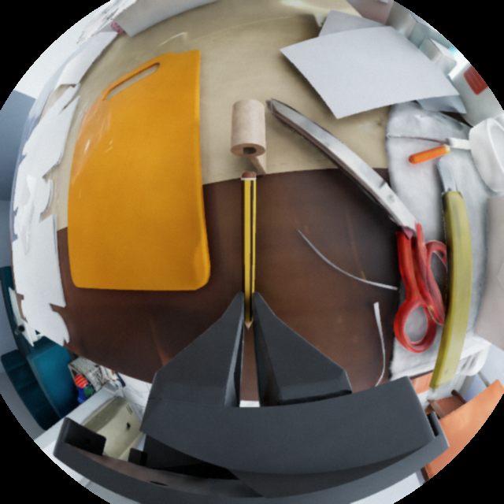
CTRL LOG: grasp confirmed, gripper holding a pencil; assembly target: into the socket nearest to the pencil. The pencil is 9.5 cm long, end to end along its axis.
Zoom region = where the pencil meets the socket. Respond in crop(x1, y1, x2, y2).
crop(180, 130, 310, 260)
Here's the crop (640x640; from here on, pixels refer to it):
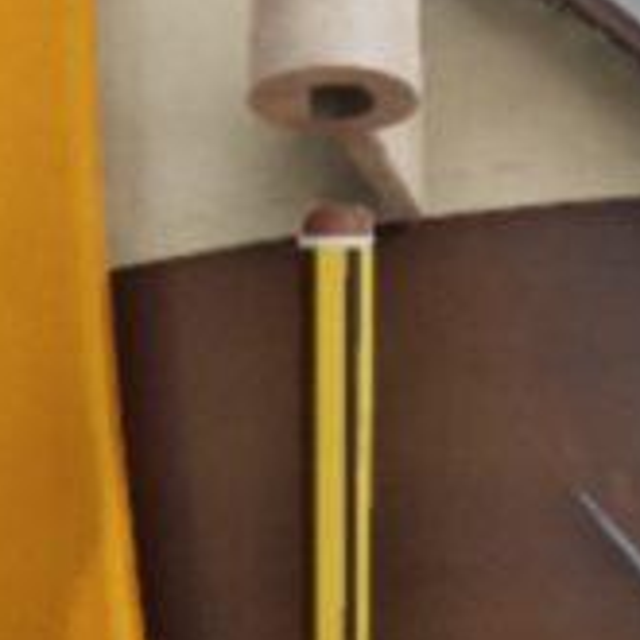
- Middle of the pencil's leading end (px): (336, 205)
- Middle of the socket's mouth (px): (333, 102)
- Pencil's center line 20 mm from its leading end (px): (335, 412)
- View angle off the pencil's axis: 90°
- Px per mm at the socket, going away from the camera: 4.6
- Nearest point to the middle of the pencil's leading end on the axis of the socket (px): (333, 186)
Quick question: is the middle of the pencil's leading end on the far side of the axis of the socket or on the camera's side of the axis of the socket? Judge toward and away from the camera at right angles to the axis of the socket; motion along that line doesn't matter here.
Far side
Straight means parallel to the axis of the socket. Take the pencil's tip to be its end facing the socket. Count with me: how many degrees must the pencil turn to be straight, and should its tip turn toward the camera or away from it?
19 degrees, away from the camera.
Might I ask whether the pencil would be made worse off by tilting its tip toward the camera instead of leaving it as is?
Yes
